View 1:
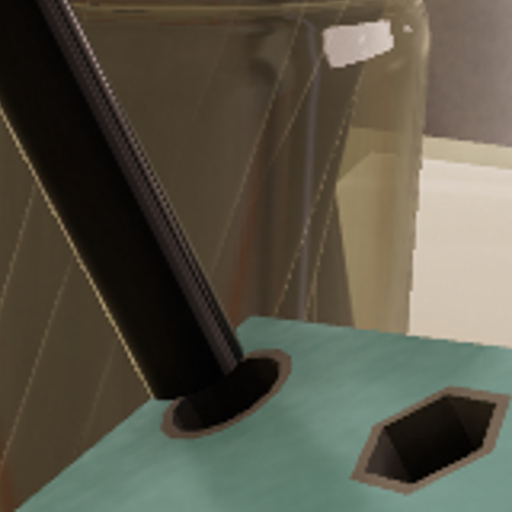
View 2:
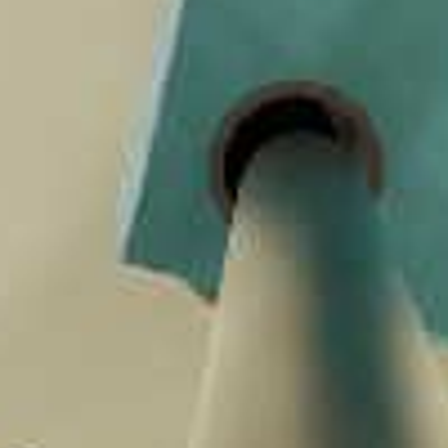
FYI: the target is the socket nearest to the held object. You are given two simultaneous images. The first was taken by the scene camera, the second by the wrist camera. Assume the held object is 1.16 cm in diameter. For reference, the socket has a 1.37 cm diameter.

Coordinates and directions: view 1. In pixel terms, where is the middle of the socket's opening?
(225, 393)
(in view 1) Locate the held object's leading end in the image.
(197, 372)
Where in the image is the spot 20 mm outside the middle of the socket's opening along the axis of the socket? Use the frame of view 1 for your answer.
(138, 243)
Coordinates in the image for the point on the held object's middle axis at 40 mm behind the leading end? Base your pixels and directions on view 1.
(28, 45)
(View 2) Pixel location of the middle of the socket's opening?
(296, 168)
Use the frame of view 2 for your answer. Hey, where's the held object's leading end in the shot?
(302, 193)
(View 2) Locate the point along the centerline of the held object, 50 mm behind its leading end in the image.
(308, 250)
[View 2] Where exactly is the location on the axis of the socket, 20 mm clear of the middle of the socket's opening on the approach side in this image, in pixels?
(315, 182)
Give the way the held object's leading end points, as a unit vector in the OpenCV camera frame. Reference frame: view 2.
[0.02, -0.03, 1.00]
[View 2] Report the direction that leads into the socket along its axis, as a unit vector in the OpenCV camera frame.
[-0.06, -0.01, 1.00]
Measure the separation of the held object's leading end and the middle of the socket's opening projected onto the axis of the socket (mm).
3.2 mm
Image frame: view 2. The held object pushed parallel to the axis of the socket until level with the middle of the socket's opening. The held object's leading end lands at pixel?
(299, 191)
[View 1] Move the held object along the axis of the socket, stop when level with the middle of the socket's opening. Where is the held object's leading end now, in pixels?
(211, 395)
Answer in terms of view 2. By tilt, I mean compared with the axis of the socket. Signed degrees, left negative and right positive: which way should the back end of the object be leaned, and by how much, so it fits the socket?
+4.4°
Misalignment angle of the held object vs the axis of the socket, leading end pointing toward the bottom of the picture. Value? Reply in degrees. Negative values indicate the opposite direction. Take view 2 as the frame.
-0.9
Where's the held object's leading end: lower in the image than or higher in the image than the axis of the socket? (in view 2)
lower
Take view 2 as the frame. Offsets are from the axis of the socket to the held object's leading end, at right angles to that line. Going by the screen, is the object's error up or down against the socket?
The error is down on the screen.
